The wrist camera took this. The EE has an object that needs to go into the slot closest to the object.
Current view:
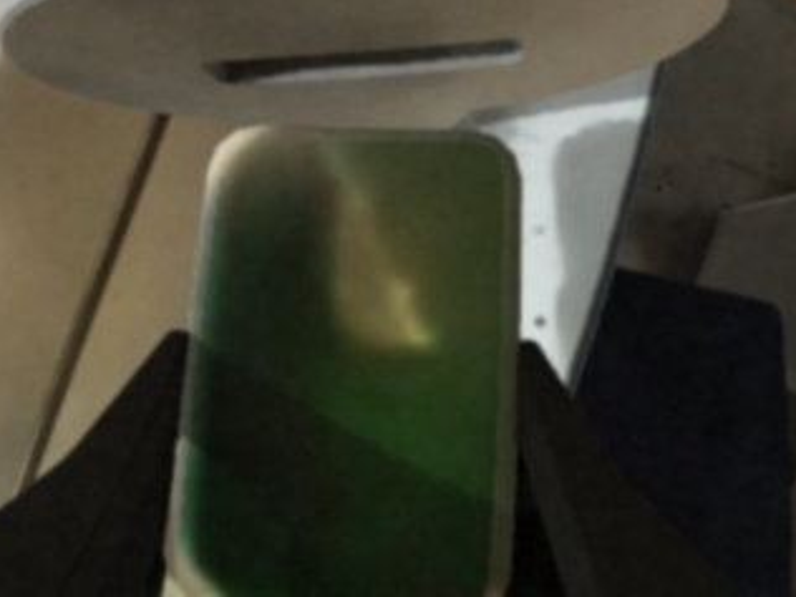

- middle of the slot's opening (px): [364, 64]
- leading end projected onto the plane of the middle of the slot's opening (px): [364, 65]
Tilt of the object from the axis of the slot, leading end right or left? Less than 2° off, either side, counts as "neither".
right
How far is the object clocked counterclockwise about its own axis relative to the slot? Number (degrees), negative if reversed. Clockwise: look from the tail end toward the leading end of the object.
0.2
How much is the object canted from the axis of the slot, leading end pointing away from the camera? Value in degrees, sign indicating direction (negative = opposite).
9.2
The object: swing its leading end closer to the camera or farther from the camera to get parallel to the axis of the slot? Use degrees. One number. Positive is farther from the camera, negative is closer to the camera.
-9.2
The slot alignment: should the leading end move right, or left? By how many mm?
left, 0.1 mm
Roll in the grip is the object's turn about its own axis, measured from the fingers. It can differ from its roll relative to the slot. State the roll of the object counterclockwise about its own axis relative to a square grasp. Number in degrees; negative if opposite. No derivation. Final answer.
7.4
